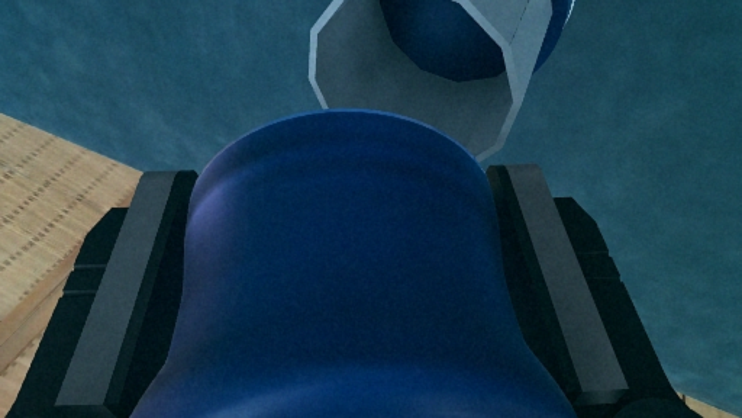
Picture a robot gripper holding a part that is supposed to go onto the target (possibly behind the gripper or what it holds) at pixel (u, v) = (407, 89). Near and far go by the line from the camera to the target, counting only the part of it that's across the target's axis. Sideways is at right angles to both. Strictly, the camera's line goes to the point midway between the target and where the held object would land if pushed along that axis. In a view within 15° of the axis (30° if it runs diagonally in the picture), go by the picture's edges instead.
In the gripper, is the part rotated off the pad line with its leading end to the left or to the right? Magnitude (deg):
2 degrees left

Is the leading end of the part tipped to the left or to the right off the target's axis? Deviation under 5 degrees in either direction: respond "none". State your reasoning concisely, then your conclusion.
Leading end at (344, 230)
20 mm back along its center line: (348, 346)
If it were straight, that would be at (283, 336)
The difference has a component of 61.0 px to the right
At about 7.54 px/mm, that's 61.0 / 7.54 = 8.1 mm
Its tail end leans asin(8.1 / 20) = 24° that way, so its leading end points to the left
So: left

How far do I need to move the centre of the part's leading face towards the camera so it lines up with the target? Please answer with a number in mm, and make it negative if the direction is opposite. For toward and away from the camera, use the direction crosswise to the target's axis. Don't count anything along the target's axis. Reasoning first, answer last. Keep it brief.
Leading end at (344, 230), target at (407, 89)
Gap along the axis ≈ 28.9 mm
Pushed straight on, it lands at (404, 124)
Its miss has a component of 30.9 px further from the camera
Scale that way ≈ 4.22 px/mm
Offset = 30.9 / 4.22 = 7.3 mm
So: 7.3
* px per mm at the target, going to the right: 5.5
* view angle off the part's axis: 50 degrees
